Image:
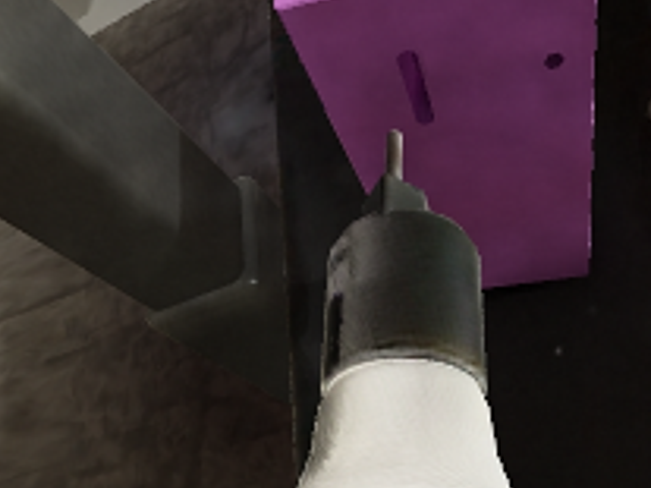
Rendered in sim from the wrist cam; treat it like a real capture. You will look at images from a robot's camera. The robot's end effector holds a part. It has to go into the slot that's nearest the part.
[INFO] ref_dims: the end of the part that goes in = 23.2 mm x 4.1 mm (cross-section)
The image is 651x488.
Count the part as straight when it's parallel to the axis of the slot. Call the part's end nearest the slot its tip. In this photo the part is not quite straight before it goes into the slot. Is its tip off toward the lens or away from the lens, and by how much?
Away from the lens, 8.4°
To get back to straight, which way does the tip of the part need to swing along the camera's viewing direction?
Toward the camera
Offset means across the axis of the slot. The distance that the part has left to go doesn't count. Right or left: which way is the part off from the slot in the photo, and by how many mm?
Left, 3 mm
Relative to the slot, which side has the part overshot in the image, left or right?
Left
